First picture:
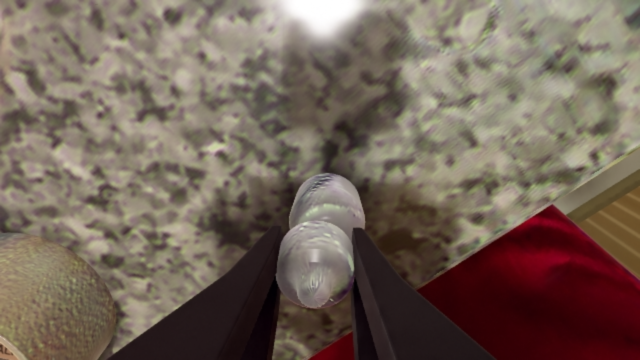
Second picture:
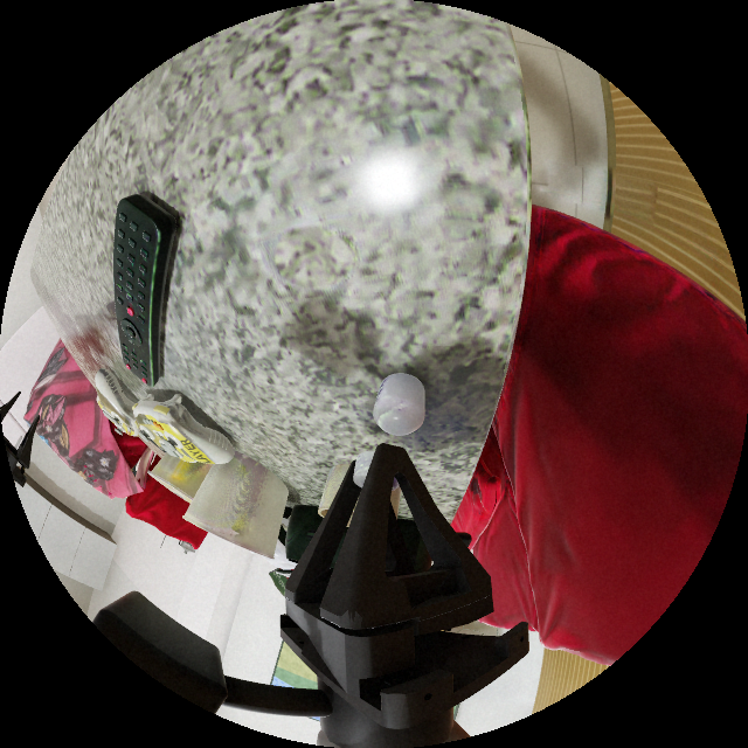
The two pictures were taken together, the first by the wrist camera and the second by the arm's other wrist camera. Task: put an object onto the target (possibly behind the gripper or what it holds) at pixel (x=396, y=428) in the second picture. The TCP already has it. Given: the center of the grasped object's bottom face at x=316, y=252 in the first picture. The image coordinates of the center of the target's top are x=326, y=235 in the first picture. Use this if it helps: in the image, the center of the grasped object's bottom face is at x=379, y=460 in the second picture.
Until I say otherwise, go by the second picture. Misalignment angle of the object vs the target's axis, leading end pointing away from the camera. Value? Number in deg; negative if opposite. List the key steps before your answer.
If it were straight, the object would be seen about 63° from end-on
It's seen about 64° from end-on
Its rear end leans 64 - 63 = 1° away from the camera, so its leading end points towards the camera
So: -1
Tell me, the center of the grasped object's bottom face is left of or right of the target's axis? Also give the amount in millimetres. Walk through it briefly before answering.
Leading end at x=379, y=460, target at x=396, y=428
Gap along the axis ≈ 21.5 mm
Pushed straight on, it lands at x=385, y=426
Its miss has a component of 11.5 px left
Scale that way ≈ 1.83 px/mm
Offset = 11.5 / 1.83 = 6.3 mm
So: left, 6.3 mm
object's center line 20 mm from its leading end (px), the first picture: x=313, y=294
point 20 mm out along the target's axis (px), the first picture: x=325, y=265
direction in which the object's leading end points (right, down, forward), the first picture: [0.03, -0.37, 0.93]
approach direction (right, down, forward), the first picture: [0.03, -0.35, 0.94]
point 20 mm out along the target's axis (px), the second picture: x=392, y=460
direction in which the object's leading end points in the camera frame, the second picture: [0.15, -0.69, 0.71]
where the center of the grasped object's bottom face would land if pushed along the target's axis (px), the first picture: x=318, y=220
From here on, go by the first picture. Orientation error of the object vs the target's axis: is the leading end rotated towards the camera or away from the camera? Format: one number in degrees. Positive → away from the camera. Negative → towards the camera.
-1
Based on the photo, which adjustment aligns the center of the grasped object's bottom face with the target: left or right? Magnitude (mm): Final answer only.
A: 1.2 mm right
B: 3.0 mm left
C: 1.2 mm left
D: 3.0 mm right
D
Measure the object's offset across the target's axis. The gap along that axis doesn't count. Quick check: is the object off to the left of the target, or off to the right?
It's off to the left.
